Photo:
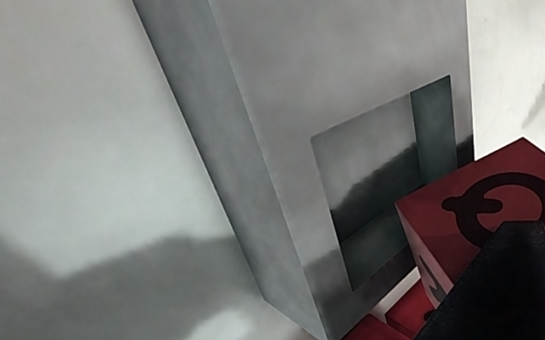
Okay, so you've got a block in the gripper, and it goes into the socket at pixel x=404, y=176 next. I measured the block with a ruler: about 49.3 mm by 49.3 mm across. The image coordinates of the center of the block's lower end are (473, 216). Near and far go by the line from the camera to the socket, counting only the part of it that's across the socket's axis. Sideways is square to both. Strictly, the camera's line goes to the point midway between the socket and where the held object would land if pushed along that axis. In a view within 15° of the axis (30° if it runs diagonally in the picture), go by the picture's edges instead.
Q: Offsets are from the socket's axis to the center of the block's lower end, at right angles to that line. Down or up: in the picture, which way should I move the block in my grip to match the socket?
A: up
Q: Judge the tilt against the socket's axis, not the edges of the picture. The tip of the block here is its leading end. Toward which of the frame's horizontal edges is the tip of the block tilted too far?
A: Toward the top edge
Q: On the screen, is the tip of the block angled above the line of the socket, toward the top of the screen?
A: Yes
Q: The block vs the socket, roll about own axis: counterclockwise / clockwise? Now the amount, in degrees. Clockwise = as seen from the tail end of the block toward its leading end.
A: Counterclockwise, 9 deg
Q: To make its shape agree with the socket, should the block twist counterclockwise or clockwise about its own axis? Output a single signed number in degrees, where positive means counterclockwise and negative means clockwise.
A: -9
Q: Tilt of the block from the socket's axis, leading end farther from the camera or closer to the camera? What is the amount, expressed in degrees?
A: Farther, 13 deg
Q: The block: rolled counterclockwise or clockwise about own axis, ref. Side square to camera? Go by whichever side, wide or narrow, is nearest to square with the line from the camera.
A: Clockwise
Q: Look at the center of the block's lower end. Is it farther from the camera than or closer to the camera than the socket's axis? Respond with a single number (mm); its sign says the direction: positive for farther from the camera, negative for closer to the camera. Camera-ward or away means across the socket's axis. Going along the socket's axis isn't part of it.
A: 31.2
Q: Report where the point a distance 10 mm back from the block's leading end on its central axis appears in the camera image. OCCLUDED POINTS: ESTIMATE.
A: (488, 233)
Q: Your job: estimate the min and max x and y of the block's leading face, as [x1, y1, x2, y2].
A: [393, 135, 528, 294]
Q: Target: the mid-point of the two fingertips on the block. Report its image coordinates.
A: (523, 268)
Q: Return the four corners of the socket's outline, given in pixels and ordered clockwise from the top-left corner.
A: (308, 137), (450, 74), (460, 198), (352, 292)
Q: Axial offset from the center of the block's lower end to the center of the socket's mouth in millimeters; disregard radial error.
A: 11.1 mm
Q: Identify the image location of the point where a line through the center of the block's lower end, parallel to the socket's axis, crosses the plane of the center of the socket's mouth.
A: (449, 206)
